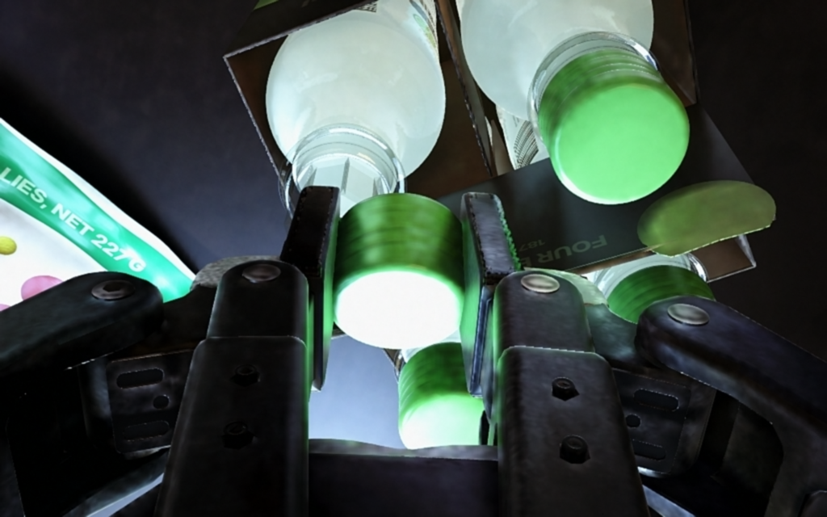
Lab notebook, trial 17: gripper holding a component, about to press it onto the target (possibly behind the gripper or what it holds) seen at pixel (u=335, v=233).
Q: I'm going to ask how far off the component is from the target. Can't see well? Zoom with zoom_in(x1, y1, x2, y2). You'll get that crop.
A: zoom_in(240, 70, 630, 460)
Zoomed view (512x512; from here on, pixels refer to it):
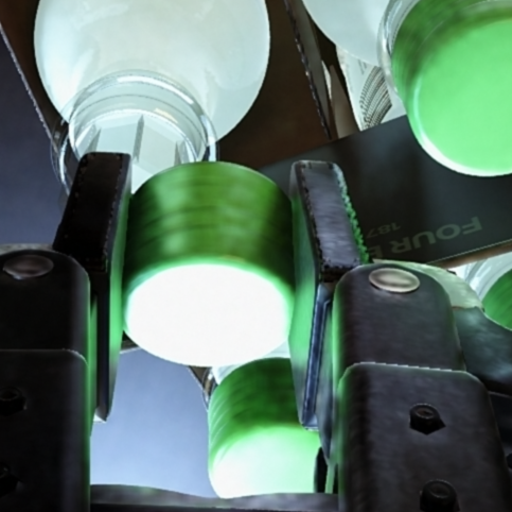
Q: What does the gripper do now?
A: Tilt the component's back end 16° toward the viewer, pivoting on its leading end. Shift the component 12.6 mm to the left and 3.2 mm away from the viewer. Then guide it straight on.
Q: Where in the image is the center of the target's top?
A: [125, 215]
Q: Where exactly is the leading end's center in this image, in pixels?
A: [210, 220]
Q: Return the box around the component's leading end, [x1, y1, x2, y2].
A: [122, 157, 297, 276]
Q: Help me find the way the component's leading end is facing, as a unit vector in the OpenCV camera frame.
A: [0.01, -0.75, 0.66]
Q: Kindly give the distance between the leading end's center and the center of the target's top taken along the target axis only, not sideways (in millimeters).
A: 4.8 mm
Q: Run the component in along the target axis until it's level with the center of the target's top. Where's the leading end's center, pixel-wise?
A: [210, 204]
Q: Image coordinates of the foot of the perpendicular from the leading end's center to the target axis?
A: [122, 231]
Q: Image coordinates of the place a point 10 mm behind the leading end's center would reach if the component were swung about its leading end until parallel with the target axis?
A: [209, 258]
